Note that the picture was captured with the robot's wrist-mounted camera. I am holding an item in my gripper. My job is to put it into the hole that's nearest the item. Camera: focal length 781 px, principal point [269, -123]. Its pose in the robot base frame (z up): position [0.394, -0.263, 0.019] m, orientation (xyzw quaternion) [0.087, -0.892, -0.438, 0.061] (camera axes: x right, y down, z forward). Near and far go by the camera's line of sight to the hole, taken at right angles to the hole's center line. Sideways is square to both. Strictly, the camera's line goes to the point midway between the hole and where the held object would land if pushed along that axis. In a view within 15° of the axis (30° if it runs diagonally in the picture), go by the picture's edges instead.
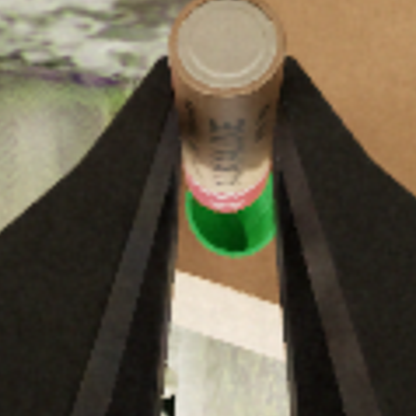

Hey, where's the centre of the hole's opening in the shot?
[234, 204]

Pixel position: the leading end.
[227, 170]

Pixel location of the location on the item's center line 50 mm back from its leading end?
[227, 41]

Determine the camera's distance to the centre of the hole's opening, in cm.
15.2 cm

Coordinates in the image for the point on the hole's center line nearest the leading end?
[245, 186]

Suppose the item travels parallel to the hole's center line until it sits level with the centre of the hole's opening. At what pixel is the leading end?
[217, 188]

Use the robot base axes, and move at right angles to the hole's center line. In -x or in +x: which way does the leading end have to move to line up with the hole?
-x

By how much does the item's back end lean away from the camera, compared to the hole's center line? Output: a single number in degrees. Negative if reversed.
-5

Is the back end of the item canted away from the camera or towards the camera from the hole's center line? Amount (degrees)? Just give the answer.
Towards, 5°

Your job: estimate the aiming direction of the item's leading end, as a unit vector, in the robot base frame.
[-0.17, 0.99, 0.00]

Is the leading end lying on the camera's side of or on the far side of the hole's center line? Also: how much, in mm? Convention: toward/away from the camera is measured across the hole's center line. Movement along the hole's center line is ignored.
Far side, 1 mm

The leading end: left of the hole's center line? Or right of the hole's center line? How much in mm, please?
Left, 4 mm
